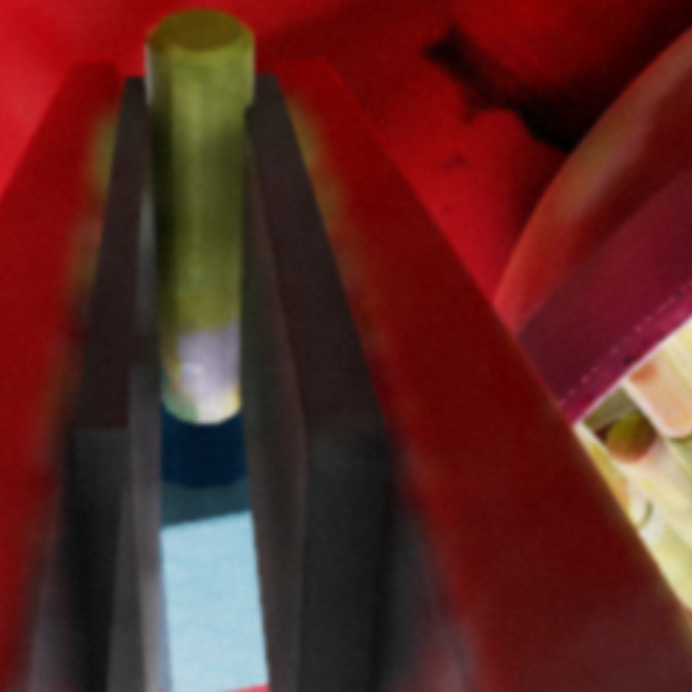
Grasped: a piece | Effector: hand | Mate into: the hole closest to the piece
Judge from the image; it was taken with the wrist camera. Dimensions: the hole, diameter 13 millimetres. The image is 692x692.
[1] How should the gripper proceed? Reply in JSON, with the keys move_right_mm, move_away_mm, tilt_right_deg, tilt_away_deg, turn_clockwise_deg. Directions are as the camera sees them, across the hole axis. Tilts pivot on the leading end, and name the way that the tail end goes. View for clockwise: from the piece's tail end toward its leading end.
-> {"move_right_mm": -0.2, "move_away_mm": -1.9, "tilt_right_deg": 0, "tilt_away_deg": -1, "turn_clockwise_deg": 0}
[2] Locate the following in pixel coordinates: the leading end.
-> [203, 397]
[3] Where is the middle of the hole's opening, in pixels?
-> [202, 431]
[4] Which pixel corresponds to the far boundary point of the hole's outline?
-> [201, 377]
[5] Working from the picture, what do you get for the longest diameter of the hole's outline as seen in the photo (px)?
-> 142 px
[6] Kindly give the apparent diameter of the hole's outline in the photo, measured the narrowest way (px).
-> 111 px
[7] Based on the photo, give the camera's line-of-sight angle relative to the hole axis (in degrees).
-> 39°
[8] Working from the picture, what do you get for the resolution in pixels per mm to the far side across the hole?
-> 8.6
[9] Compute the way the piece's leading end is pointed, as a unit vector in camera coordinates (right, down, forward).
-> [0.00, 0.74, 0.68]
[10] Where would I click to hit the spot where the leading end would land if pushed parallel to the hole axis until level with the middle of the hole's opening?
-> [203, 415]
